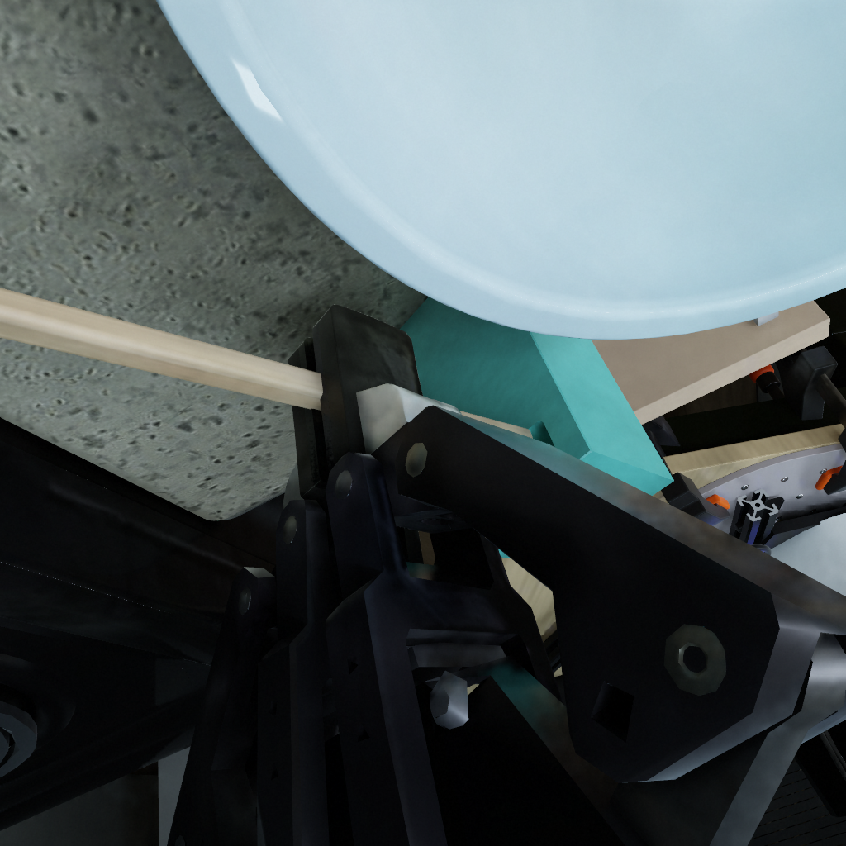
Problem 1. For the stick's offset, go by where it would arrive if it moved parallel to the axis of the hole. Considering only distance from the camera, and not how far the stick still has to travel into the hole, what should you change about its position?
Move it closer to the camera
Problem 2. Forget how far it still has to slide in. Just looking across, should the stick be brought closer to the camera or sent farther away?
closer
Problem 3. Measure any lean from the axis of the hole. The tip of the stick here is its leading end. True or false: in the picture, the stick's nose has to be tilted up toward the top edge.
False
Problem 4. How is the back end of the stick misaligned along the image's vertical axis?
Tilted down
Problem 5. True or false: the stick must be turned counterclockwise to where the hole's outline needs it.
True
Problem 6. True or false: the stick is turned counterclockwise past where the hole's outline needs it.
False
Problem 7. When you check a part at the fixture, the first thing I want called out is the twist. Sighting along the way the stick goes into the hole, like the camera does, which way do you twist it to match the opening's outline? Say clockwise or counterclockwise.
counterclockwise
